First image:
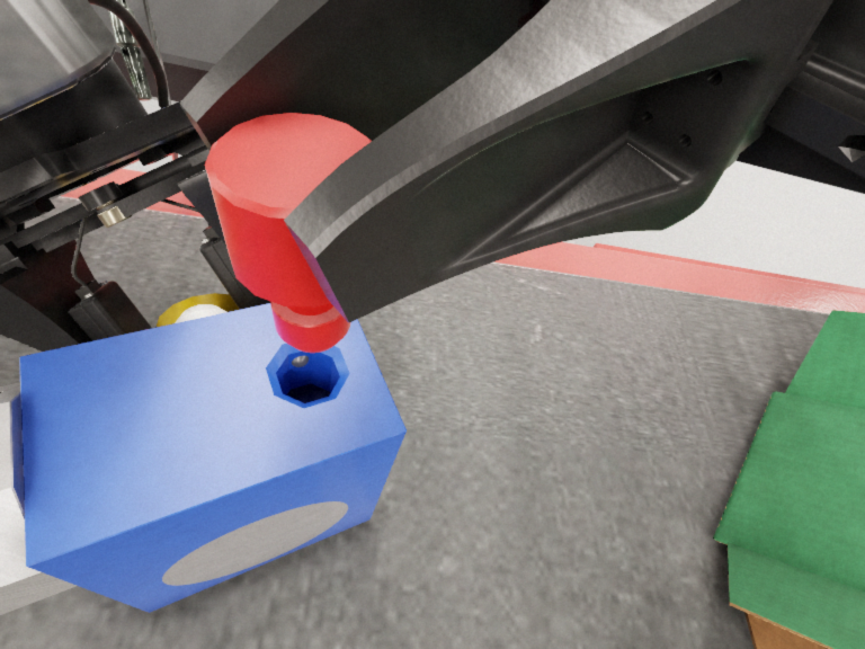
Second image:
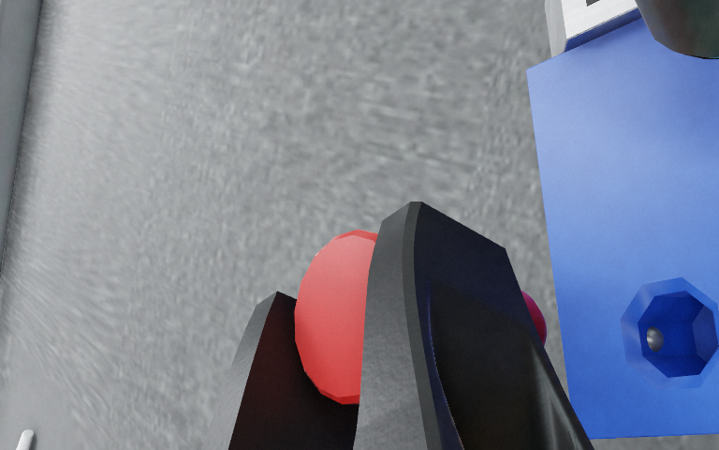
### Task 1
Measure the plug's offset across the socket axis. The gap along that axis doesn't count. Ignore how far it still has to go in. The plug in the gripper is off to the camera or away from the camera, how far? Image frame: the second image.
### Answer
Away from the camera, 9.5 mm.
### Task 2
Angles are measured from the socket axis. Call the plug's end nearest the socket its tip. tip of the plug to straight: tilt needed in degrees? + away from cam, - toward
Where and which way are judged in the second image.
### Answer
-4°
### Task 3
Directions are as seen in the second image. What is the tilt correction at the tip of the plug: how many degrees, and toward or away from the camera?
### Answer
4° toward the camera
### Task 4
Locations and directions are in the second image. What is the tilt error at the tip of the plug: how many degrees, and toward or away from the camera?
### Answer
4° away from the camera
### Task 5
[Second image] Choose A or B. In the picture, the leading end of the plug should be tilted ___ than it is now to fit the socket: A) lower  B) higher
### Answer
B
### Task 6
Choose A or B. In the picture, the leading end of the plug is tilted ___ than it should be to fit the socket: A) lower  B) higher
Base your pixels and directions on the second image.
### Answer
A
